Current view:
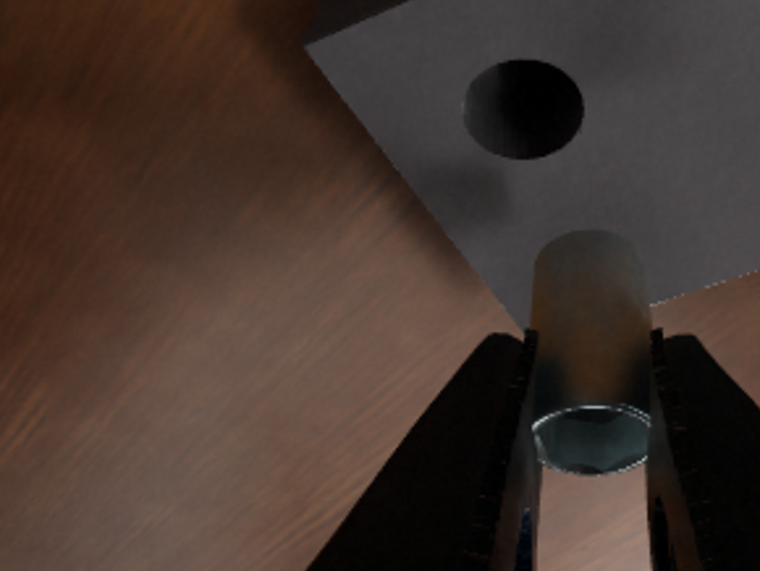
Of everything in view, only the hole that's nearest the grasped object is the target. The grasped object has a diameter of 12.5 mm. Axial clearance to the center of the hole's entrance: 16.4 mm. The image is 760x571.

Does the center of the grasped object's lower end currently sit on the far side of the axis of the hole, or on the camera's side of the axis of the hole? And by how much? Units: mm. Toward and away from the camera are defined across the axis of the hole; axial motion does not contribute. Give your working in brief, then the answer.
Leading end at (590, 265), hole at (523, 112)
Gap along the axis ≈ 16.4 mm
Pushed straight in, it lands at (579, 172)
Its miss has a component of 64.2 px away from the camera
Scale that way ≈ 6.33 px/mm
Offset = 64.2 / 6.33 = 10.1 mm
Answer: far side, 10.1 mm
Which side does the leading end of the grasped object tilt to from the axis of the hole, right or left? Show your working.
Leading end at (590, 265)
20 mm back along its center line: (593, 438)
If it were straight, that would be at (609, 435)
The difference has a component of 16.2 px left
At about 11.36 px/mm, that's 16.2 / 11.36 = 1.4 mm
Its back end leans asin(1.4 / 20) = 4° that way, so its leading end points right
Answer: right
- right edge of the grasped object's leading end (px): (645, 264)
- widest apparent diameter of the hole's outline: 121 px
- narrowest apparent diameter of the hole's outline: 100 px
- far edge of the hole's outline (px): (528, 159)
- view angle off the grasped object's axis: 48 deg
